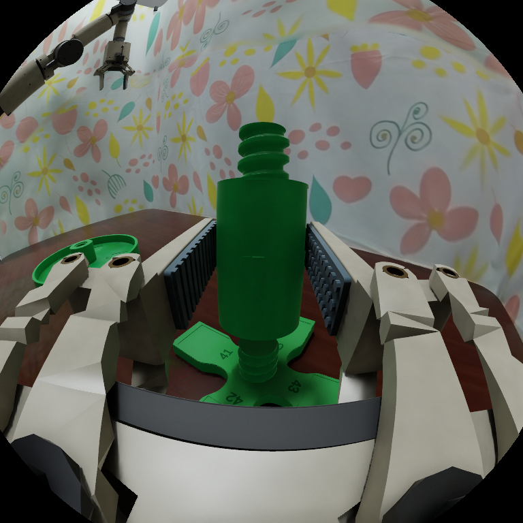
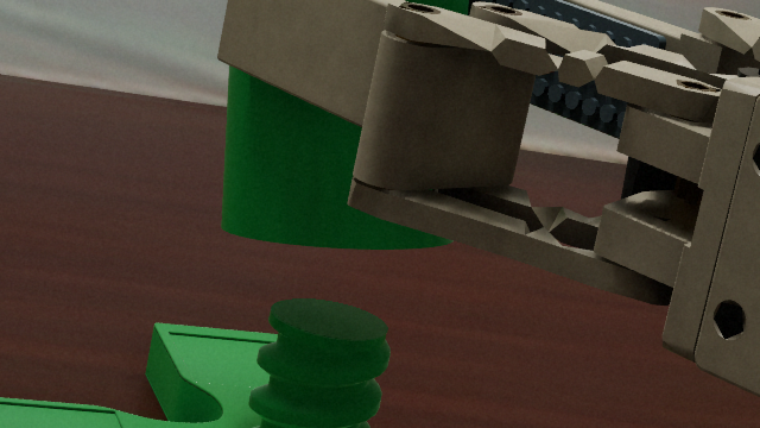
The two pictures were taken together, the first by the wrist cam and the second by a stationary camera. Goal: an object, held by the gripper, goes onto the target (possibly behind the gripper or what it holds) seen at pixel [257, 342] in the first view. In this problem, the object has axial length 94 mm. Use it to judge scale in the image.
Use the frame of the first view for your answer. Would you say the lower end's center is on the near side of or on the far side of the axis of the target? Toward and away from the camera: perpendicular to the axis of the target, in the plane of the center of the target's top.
Far side
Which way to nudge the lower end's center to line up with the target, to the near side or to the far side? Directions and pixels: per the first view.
Near side
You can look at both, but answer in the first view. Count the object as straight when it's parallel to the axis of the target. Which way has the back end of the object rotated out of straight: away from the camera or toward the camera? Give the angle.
Away from the camera, 12°
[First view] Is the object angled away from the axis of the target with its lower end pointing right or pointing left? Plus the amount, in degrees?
Left, 1°
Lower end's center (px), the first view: (259, 318)
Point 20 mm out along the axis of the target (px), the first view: (257, 314)
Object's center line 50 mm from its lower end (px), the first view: (261, 220)
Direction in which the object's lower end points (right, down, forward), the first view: [-0.03, 0.97, 0.22]
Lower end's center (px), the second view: (337, 232)
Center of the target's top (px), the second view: (329, 318)
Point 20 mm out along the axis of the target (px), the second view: (350, 213)
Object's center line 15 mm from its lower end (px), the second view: (342, 149)
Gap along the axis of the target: 15.5 mm
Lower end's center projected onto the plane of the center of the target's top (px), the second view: (321, 313)
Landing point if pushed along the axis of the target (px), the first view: (258, 339)
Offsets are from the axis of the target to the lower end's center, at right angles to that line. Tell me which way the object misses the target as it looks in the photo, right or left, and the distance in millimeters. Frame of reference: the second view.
Left, 1.5 millimeters
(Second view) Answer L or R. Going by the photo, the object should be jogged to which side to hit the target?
R
